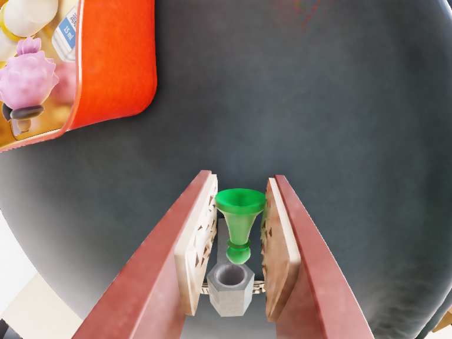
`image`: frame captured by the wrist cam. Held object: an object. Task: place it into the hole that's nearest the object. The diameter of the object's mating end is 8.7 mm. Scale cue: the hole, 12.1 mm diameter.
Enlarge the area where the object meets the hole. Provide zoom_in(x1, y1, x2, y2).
zoom_in(160, 160, 310, 310)
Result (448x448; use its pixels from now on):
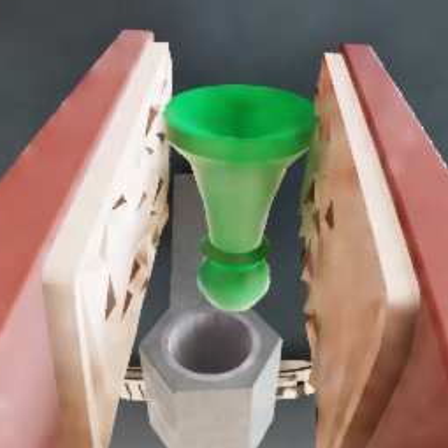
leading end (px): (232, 301)
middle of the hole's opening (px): (210, 342)
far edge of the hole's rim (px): (211, 311)
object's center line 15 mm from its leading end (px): (237, 201)
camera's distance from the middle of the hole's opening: 8.9 cm
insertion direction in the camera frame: [0.02, 0.94, 0.35]
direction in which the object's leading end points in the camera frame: [-0.01, 0.97, 0.23]
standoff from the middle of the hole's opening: 12 mm
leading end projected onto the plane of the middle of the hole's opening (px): (231, 359)

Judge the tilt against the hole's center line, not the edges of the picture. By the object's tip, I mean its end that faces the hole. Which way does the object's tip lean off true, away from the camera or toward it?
Toward

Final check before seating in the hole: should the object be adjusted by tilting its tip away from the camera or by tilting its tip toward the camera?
It should be adjusted by tilting its tip 7° away from the camera.

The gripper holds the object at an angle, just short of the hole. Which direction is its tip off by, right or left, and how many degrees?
Left, 2 degrees

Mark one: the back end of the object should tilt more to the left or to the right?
left

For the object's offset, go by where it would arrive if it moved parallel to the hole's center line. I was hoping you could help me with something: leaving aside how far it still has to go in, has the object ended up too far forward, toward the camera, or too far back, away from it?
forward

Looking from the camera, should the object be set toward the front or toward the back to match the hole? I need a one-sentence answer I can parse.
It should be set toward the back.

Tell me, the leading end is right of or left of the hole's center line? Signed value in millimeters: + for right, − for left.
3

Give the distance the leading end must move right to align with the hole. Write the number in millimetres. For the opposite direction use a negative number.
-3
